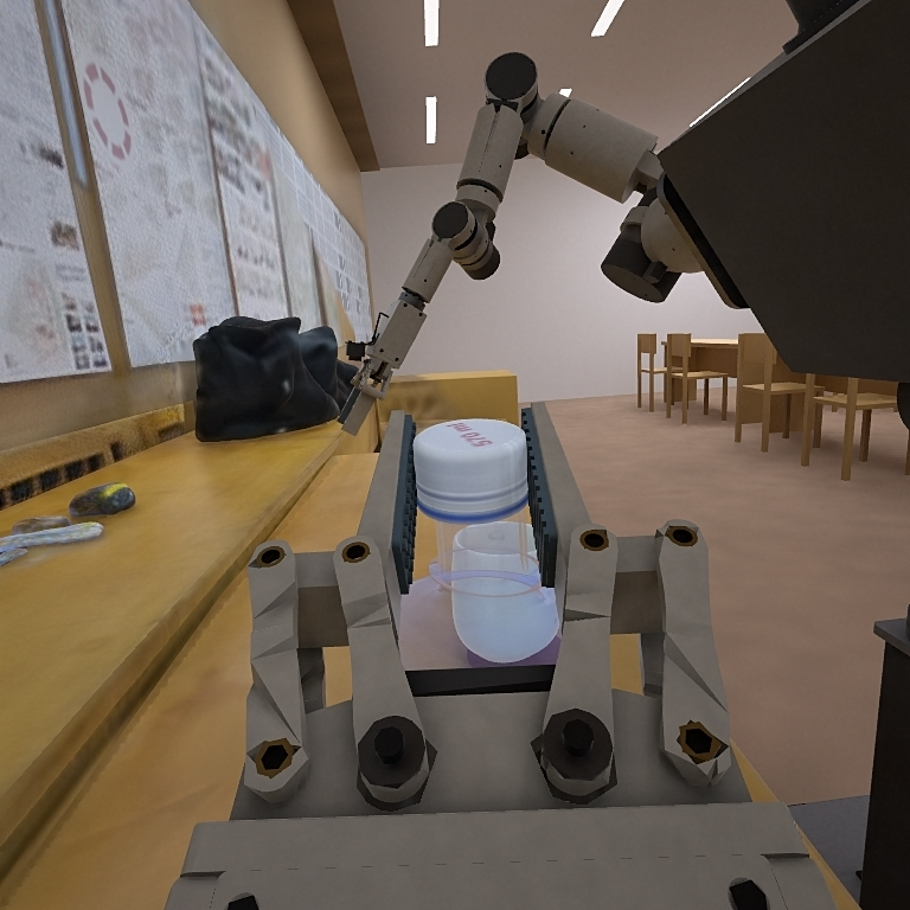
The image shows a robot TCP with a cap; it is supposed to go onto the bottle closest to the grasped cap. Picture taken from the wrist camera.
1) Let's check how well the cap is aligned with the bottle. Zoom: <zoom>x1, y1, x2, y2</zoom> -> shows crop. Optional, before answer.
<zoom>380, 380, 580, 580</zoom>
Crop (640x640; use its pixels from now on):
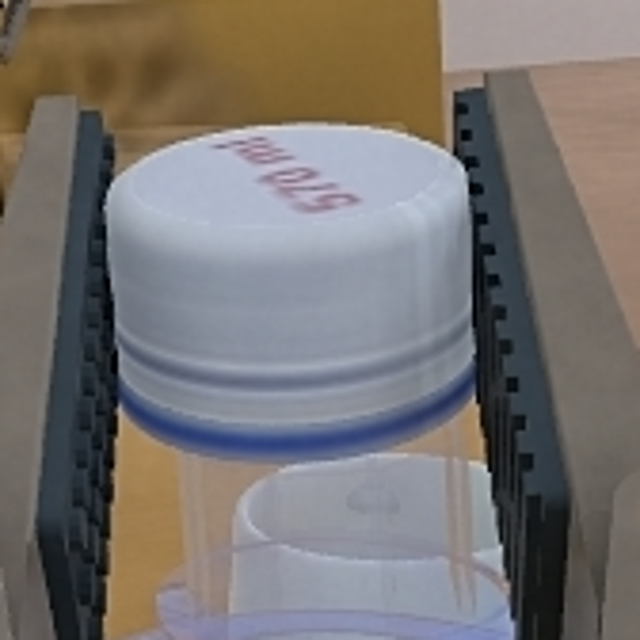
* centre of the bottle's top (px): (318, 428)
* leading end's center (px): (298, 382)
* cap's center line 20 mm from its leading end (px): (285, 181)
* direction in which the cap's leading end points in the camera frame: [0.07, 0.94, 0.35]
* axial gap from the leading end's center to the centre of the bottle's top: 4 mm
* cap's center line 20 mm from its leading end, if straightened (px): (284, 174)
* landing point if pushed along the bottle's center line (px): (300, 419)

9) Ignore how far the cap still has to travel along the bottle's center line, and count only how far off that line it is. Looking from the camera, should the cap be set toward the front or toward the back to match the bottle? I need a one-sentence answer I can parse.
It should be set toward the front.

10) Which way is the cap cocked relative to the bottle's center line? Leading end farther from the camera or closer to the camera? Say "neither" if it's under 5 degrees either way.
farther

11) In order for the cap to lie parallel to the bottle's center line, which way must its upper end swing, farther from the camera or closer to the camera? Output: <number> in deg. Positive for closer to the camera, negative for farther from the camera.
-8
